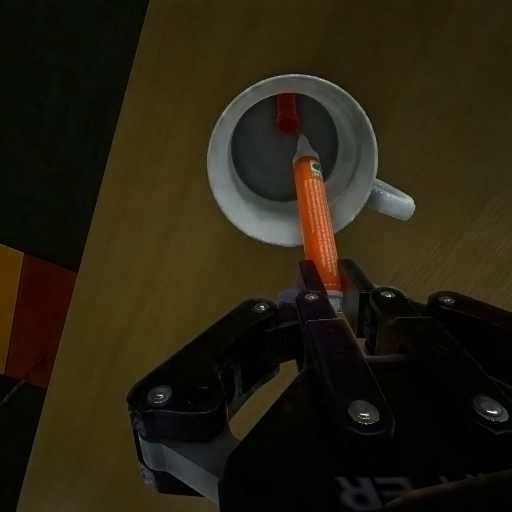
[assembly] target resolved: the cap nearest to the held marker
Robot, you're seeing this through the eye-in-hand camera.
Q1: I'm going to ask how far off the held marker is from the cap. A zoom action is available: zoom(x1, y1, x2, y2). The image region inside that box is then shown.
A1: zoom(240, 80, 340, 180)
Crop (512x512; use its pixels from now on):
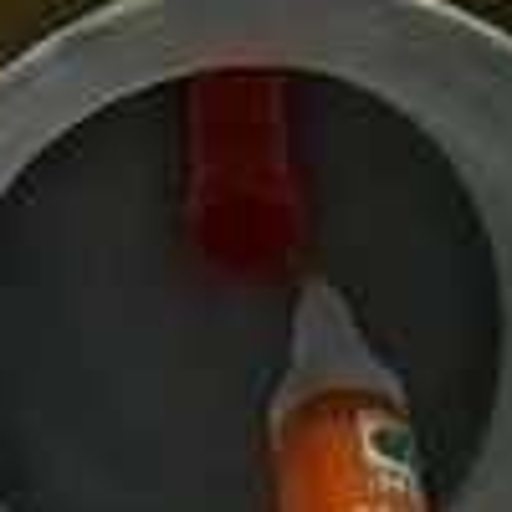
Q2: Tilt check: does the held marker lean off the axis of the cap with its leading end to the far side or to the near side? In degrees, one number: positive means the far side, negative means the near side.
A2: 9
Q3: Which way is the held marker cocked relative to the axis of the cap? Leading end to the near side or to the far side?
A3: Far side
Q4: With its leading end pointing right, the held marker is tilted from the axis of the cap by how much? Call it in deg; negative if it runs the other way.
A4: -2
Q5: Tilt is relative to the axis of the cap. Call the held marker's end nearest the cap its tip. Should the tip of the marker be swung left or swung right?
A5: It should be swung right.
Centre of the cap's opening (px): (245, 233)
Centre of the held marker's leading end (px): (316, 281)
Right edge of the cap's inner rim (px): (293, 226)
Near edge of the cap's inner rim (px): (241, 196)
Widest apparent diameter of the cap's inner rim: 96 px
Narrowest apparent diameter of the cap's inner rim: 71 px
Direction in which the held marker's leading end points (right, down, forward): [-0.03, -0.83, 0.55]
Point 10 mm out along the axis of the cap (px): (250, 290)
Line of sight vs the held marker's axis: 38 deg
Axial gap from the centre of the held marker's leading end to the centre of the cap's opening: 8.6 mm
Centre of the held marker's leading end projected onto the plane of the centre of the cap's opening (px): (311, 232)
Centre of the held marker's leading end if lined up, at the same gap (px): (249, 282)
